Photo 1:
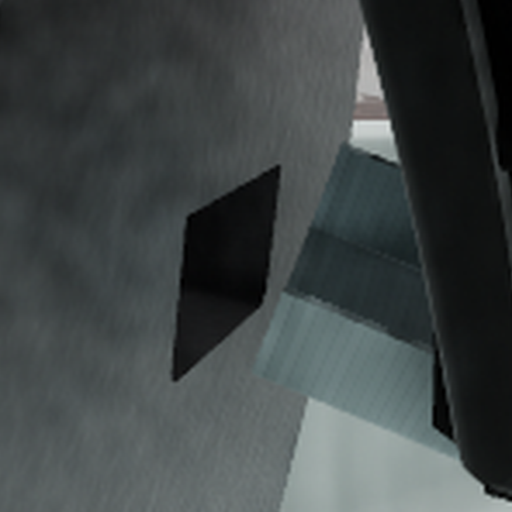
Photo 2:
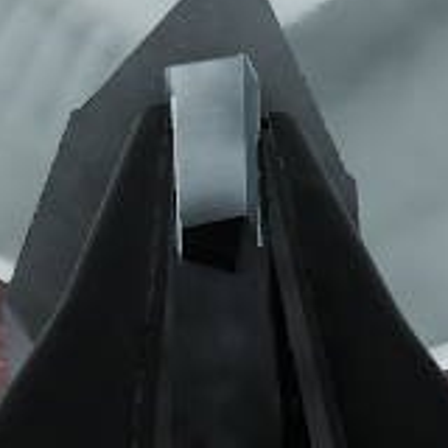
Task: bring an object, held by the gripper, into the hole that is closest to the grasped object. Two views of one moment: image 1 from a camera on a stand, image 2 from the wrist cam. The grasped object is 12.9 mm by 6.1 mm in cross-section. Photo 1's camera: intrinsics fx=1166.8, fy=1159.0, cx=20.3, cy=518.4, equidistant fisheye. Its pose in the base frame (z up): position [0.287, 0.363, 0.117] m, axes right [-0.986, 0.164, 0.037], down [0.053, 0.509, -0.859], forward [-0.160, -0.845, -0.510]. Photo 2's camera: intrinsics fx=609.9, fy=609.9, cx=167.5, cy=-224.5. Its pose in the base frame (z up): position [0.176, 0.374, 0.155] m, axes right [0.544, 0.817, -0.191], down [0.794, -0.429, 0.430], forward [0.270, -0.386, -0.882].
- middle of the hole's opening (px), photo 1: [230, 265]
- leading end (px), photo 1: [298, 254]
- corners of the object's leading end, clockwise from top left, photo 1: [342, 141], [310, 225], [248, 380], [282, 291]
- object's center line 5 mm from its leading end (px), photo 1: [391, 293]
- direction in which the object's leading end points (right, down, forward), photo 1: [-0.91, -0.39, 0.14]
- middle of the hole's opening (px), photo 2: [197, 231]
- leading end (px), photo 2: [215, 236]
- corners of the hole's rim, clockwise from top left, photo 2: [156, 191], [246, 215], [242, 275], [144, 249]
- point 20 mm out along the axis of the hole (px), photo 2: [209, 157]
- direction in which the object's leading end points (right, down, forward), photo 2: [0.04, 0.98, 0.21]
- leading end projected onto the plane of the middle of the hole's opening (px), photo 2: [212, 251]
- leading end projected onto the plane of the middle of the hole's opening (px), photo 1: [217, 237]

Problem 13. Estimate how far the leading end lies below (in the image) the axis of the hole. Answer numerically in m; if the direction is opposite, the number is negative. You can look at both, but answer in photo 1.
-0.0013

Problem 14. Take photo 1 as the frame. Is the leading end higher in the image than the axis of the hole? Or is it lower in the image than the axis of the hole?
higher

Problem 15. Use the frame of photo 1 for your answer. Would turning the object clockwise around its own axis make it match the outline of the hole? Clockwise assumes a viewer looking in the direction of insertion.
yes

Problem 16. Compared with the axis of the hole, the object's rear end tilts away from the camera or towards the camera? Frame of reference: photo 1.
away

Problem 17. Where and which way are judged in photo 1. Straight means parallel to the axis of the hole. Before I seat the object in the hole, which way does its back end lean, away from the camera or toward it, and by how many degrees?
Away from the camera, by 13 degrees.

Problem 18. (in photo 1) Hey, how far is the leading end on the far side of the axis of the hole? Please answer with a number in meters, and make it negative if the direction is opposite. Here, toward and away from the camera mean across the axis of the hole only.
-0.0034

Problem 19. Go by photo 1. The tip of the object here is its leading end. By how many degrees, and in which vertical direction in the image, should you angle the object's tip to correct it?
10° down

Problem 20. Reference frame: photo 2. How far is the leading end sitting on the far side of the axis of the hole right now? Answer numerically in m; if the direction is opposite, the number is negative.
-0.0021
